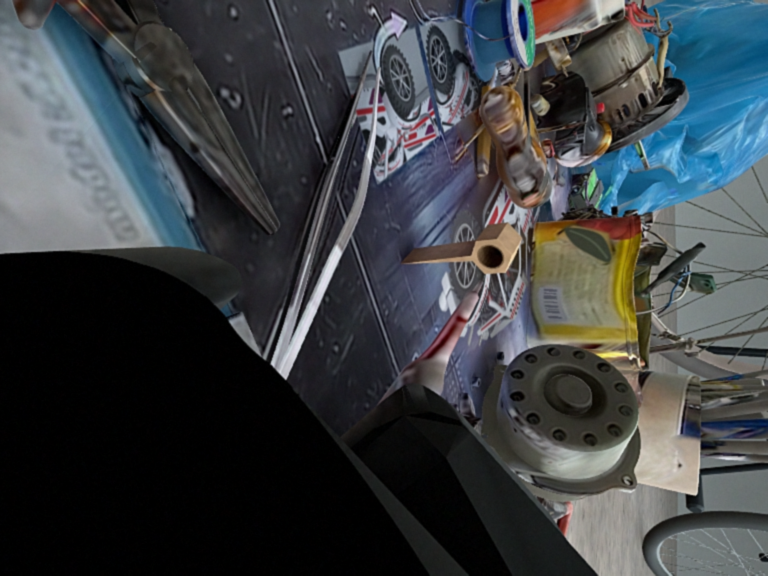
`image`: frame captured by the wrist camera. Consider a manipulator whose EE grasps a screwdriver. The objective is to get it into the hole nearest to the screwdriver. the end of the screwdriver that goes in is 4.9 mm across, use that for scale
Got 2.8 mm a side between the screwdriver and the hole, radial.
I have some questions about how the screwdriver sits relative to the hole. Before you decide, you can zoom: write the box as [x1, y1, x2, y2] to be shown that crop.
[450, 230, 550, 330]
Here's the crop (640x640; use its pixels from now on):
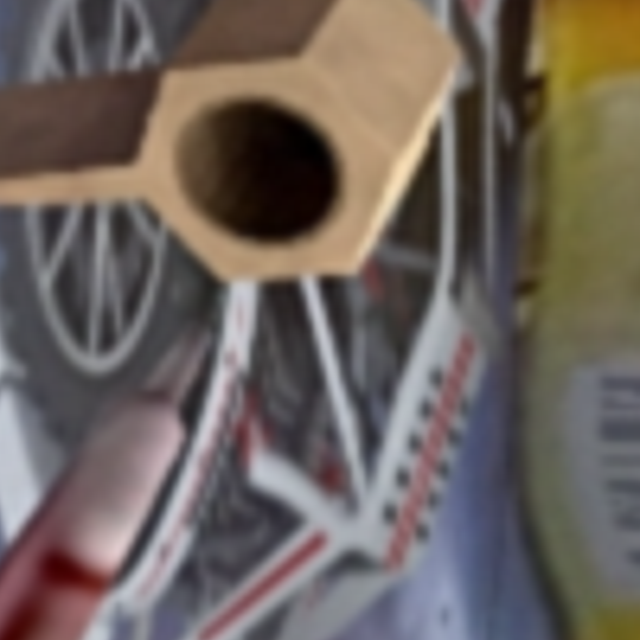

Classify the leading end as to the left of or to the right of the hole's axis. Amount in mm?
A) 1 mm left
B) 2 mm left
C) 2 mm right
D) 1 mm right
C

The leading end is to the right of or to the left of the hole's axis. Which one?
right

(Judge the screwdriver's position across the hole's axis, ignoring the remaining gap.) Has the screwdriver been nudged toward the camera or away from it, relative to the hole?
Toward it

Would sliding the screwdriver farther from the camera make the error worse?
No
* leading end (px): (201, 329)
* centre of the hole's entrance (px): (259, 173)
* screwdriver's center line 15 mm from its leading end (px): (122, 463)
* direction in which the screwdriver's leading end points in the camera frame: [0.45, -0.52, 0.73]
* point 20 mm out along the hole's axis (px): (161, 325)
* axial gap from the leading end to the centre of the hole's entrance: 21 mm
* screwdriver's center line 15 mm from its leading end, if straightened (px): (118, 462)
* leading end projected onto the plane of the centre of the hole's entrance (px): (302, 168)
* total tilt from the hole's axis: 0.9°
